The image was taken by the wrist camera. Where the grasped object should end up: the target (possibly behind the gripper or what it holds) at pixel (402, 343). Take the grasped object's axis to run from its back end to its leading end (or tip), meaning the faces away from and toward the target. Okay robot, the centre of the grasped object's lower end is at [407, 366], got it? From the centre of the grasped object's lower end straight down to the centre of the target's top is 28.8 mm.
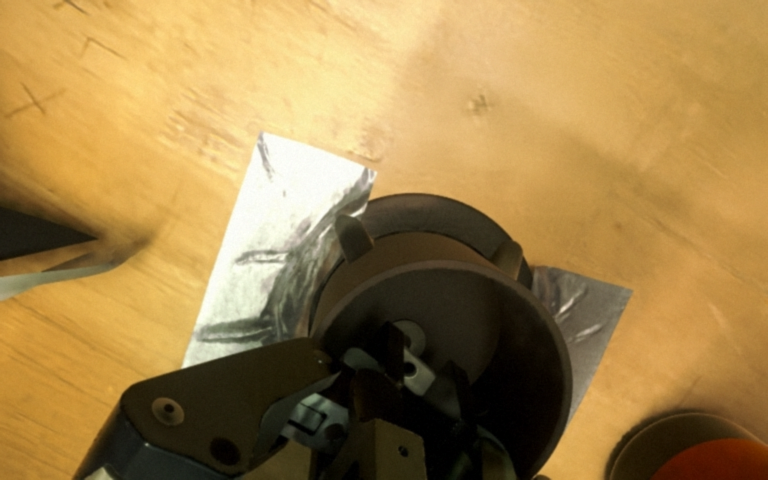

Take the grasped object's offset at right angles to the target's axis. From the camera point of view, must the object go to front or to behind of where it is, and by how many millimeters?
To behind, 3.0 mm

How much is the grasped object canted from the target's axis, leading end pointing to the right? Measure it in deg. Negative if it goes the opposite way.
0

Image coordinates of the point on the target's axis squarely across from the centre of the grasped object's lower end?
[409, 373]

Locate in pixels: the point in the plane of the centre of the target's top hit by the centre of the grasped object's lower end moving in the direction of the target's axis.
[400, 336]
